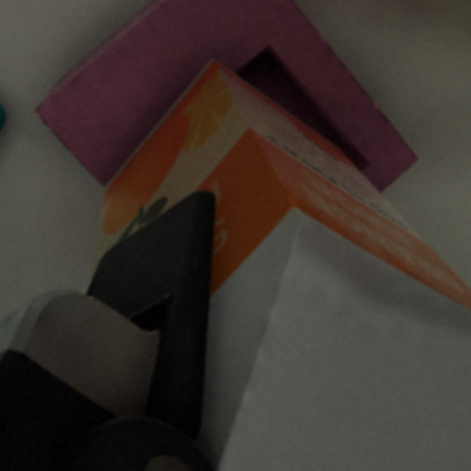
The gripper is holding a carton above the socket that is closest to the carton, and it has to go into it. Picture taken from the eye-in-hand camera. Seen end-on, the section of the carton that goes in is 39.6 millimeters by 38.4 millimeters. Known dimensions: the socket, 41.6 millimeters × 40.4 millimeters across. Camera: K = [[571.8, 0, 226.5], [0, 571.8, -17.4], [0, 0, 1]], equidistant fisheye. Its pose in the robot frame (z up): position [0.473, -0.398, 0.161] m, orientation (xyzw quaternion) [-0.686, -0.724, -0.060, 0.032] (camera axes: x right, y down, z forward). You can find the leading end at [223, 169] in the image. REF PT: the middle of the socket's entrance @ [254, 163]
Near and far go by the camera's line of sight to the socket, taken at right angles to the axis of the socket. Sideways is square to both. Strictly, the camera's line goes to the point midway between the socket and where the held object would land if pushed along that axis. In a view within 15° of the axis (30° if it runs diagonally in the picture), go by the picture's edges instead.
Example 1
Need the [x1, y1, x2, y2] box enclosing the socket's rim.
[128, 41, 370, 269]

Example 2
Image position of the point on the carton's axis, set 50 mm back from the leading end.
[267, 291]

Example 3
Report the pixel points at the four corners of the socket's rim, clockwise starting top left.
[128, 158], [269, 41], [370, 163], [240, 269]

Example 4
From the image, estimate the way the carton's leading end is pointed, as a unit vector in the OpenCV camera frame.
[-0.14, -0.07, 0.99]

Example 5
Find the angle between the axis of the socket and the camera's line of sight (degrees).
23°

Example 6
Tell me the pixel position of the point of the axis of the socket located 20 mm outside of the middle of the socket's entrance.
[271, 197]

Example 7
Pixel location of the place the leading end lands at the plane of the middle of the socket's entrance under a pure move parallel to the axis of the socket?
[222, 167]

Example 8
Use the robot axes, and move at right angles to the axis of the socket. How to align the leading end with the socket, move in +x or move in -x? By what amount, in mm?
-x, 1.0 mm

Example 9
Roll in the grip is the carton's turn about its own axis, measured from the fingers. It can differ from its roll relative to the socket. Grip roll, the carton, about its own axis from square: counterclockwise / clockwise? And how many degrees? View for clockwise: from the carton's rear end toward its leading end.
Counterclockwise, 8°

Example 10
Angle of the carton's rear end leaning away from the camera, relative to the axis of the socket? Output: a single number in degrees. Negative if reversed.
2

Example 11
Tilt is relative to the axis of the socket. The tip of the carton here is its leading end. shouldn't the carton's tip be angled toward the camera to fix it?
no

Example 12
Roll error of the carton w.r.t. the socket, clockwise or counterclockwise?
Counterclockwise

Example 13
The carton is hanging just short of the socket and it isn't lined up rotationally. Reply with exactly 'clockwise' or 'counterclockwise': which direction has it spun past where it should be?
counterclockwise

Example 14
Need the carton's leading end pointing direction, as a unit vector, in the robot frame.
[-0.03, -0.01, -1.00]

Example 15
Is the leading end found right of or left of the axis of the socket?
Left

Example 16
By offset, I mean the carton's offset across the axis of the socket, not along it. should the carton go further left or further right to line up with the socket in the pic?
further right

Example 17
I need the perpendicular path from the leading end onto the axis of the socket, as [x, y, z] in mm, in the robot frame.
[-1.0, 7.3, 0.0]
